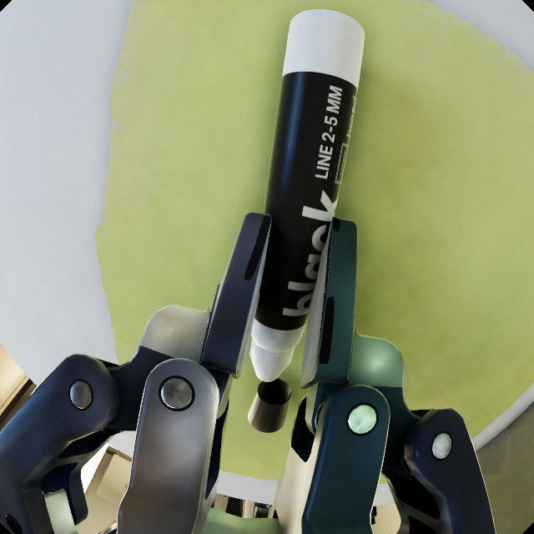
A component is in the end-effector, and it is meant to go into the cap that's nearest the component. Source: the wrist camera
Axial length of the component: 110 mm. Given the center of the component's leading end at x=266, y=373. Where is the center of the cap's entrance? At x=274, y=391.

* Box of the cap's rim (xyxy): [258, 378, 291, 405]
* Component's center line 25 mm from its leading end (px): x=277, y=321
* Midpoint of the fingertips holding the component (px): x=294, y=237
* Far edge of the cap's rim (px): x=278, y=379
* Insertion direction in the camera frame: [-0.15, 0.88, 0.44]
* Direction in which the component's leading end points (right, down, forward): [-0.14, 0.90, 0.42]
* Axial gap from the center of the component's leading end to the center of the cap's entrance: 18 mm
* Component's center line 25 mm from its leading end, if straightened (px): x=279, y=322
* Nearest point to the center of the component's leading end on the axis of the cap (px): x=282, y=365
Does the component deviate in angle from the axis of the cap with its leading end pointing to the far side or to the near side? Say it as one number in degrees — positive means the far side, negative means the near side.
-1
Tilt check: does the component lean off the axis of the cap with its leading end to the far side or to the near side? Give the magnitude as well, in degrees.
Near side, 1°
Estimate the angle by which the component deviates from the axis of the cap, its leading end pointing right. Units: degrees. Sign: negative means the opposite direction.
1
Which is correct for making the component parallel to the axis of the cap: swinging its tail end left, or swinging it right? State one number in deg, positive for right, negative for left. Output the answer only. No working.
1
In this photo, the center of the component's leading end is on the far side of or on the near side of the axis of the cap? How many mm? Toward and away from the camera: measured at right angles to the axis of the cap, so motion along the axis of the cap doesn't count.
Near side, 6 mm
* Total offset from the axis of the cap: 8 mm
